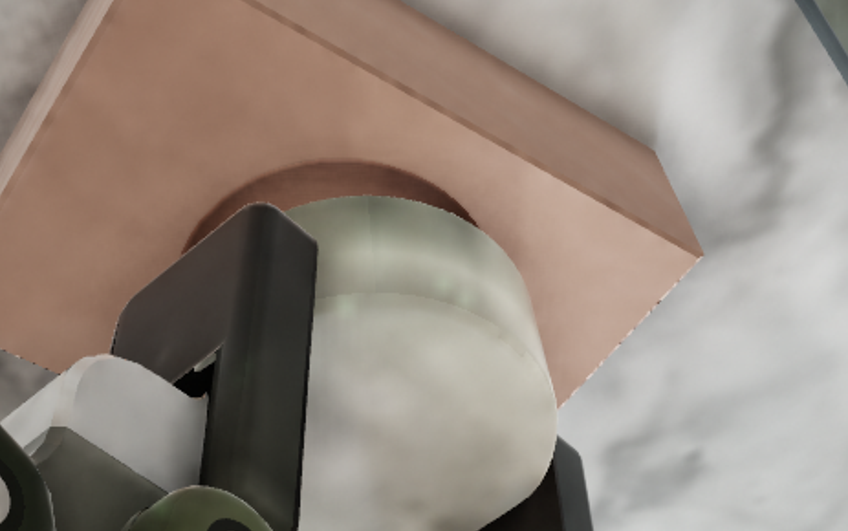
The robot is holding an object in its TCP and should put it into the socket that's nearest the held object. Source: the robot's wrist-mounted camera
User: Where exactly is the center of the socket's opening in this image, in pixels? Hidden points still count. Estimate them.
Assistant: (335, 297)
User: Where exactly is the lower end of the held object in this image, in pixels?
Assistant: (359, 340)
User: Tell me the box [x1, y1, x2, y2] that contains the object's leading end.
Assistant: [185, 194, 532, 465]
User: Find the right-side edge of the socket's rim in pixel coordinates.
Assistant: (496, 286)
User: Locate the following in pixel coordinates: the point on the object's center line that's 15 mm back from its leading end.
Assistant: (368, 439)
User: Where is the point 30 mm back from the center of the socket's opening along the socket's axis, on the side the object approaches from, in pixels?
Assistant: (346, 480)
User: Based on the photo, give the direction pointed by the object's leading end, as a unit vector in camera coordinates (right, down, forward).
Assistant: [-0.04, -0.57, 0.82]
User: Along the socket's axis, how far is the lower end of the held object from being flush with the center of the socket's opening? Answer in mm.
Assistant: 13.9 mm
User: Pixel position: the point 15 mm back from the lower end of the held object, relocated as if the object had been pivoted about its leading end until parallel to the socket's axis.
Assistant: (368, 436)
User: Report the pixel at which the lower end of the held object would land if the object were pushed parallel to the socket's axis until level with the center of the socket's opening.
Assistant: (353, 265)
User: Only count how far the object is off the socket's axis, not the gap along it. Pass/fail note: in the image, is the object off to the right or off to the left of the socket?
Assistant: Off to the right
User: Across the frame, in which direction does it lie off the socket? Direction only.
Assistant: right
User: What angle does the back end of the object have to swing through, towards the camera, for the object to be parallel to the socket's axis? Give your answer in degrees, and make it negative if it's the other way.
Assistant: 1
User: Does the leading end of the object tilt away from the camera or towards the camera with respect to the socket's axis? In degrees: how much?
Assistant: towards, 1 degree
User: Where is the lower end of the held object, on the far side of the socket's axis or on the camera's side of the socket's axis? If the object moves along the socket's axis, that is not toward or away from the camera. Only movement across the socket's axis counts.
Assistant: camera's side
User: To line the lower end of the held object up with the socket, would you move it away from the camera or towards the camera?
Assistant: away
